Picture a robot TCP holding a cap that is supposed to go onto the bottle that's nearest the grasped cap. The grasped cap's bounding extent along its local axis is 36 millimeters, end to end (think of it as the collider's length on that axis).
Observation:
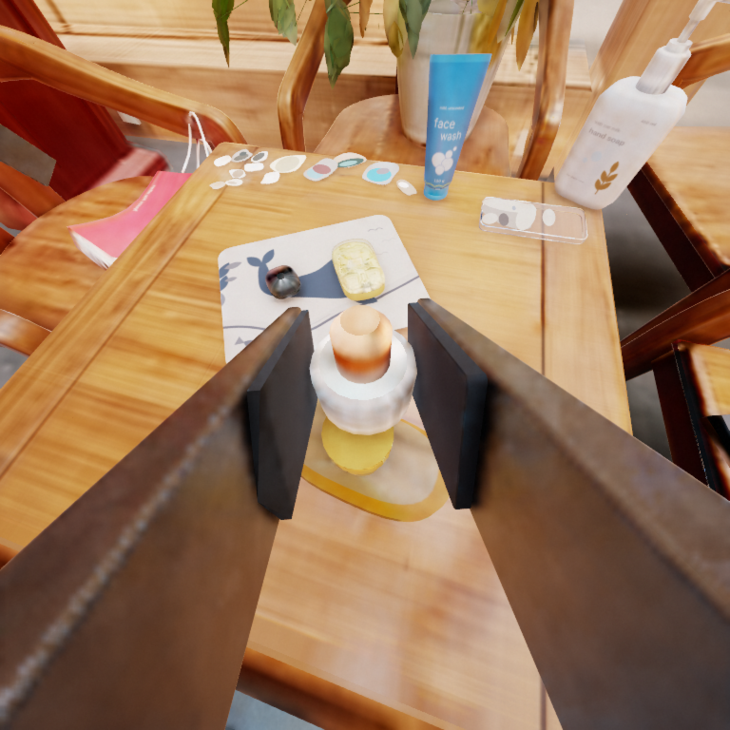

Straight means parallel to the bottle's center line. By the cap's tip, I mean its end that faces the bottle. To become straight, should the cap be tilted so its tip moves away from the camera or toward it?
It should be tilted so its tip moves away from the camera.
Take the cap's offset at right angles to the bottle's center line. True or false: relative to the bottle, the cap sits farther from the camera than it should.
True
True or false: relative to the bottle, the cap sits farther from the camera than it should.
True
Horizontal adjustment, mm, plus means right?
-4.8 mm
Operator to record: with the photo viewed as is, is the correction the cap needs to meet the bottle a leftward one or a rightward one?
Leftward
